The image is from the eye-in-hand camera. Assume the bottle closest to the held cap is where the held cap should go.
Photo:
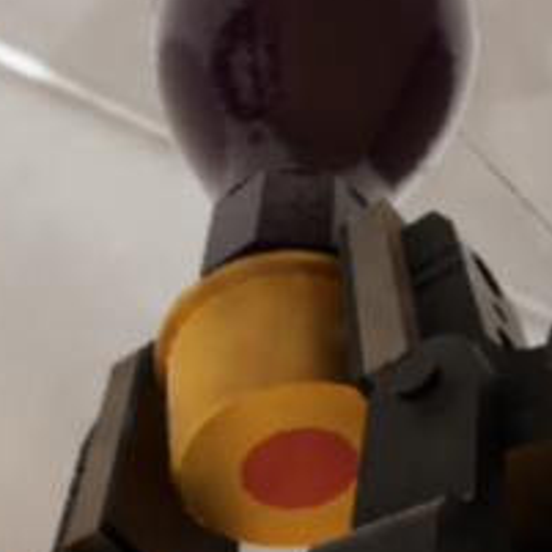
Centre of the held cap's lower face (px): (280, 350)
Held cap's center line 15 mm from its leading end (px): (294, 437)
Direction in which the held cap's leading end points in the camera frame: [-0.10, -0.55, 0.83]
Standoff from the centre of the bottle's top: 7.1 mm
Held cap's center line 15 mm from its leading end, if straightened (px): (271, 439)
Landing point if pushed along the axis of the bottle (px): (284, 312)
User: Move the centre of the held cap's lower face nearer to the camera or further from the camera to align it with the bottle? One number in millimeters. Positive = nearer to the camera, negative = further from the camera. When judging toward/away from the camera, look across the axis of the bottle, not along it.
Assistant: 0.2
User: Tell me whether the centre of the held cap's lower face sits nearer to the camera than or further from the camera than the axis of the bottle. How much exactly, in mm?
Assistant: Further, 0.2 mm
